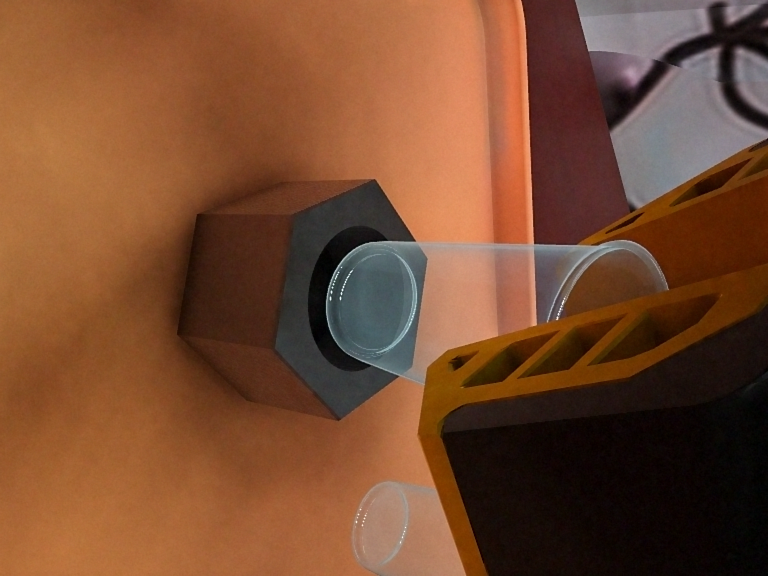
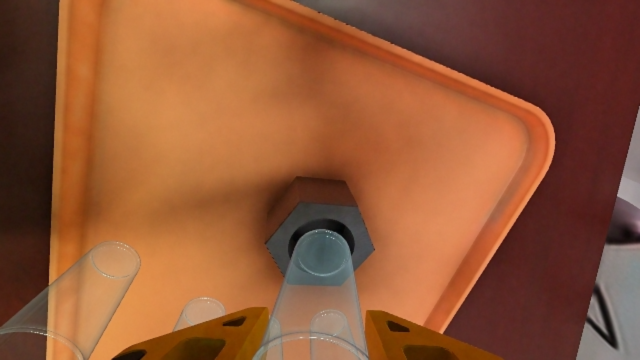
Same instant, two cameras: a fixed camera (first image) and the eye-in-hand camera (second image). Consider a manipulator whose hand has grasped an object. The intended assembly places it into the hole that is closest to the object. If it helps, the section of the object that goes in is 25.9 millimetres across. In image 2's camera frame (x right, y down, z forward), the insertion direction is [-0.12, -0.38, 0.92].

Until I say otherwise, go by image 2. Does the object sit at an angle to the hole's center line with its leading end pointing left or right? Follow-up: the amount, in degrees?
10° right
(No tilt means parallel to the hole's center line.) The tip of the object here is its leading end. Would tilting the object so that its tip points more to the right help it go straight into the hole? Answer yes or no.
no
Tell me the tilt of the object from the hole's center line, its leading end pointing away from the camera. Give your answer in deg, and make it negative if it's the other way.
4
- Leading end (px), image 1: (373, 301)
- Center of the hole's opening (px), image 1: (359, 298)
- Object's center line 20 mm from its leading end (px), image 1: (446, 315)
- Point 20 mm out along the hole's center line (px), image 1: (441, 306)
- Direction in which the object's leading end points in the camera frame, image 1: [-0.65, -0.12, 0.75]
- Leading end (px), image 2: (322, 253)
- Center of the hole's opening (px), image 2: (321, 247)
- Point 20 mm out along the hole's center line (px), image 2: (328, 279)
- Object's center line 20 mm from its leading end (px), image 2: (319, 286)
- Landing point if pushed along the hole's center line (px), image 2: (321, 248)
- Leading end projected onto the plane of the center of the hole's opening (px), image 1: (358, 299)
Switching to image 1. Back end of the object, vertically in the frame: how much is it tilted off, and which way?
4°, down
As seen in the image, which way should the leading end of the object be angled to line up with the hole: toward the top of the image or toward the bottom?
bottom
